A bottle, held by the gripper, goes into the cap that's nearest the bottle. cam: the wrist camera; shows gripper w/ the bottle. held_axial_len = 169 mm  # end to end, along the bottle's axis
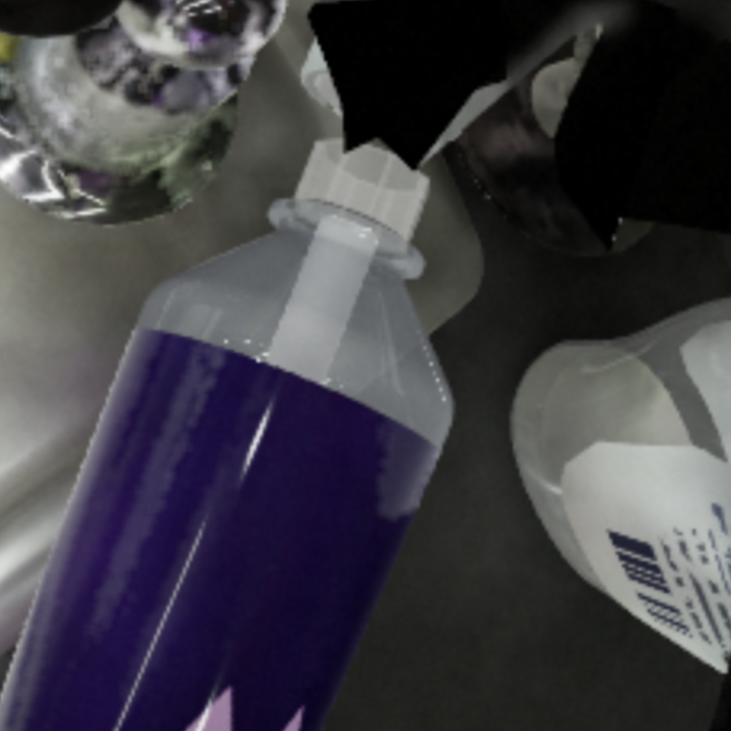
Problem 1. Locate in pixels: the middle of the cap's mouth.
(379, 105)
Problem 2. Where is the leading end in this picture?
(373, 167)
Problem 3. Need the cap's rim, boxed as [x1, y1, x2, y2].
[315, 71, 444, 137]
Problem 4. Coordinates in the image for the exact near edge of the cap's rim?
(388, 82)
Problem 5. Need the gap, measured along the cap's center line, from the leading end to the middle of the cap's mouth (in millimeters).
9.5
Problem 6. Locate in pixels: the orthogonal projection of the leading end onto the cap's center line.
(359, 158)
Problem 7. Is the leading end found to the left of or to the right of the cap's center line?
right
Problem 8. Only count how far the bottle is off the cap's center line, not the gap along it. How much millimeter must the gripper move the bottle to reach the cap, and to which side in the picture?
2.3 mm to the left
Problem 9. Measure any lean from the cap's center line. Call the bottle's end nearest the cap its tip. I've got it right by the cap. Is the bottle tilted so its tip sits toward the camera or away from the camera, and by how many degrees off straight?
Tip away from the camera, 2°
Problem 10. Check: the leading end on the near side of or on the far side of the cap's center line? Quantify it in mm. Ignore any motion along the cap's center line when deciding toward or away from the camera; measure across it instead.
1.9 mm to the far side
